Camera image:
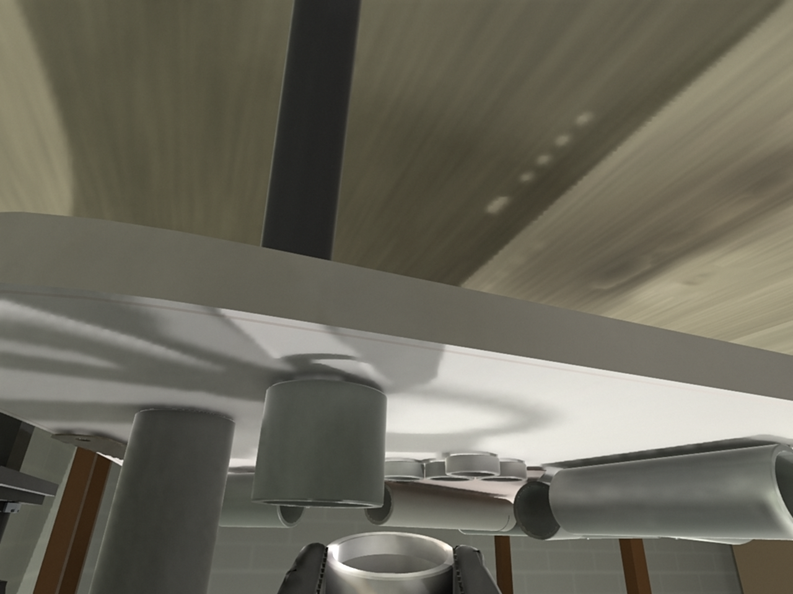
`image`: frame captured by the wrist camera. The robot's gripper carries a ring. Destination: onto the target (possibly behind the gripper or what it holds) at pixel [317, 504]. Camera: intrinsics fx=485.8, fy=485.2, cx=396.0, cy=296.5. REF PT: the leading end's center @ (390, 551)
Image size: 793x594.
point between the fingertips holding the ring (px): (389, 567)
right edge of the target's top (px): (383, 506)
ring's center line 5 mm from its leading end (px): (389, 579)
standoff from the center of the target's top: 7.9 mm
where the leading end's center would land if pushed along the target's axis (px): (391, 507)
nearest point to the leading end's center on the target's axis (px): (313, 549)
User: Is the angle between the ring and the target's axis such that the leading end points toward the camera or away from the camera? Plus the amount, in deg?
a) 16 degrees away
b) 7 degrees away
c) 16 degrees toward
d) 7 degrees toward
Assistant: c
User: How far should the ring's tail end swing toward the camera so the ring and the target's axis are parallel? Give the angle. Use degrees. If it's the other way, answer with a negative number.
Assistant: +16
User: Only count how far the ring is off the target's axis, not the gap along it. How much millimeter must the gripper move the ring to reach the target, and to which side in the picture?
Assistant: 14.7 mm to the left
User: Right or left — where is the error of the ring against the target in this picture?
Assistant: Right
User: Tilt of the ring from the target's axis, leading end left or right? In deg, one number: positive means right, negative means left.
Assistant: -1
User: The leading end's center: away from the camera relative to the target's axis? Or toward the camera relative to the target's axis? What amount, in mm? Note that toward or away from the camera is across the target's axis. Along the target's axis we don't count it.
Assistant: Hard to tell from this view: somewhere between 8.0 mm toward and 3.0 mm away. A closer look or another angle would help.
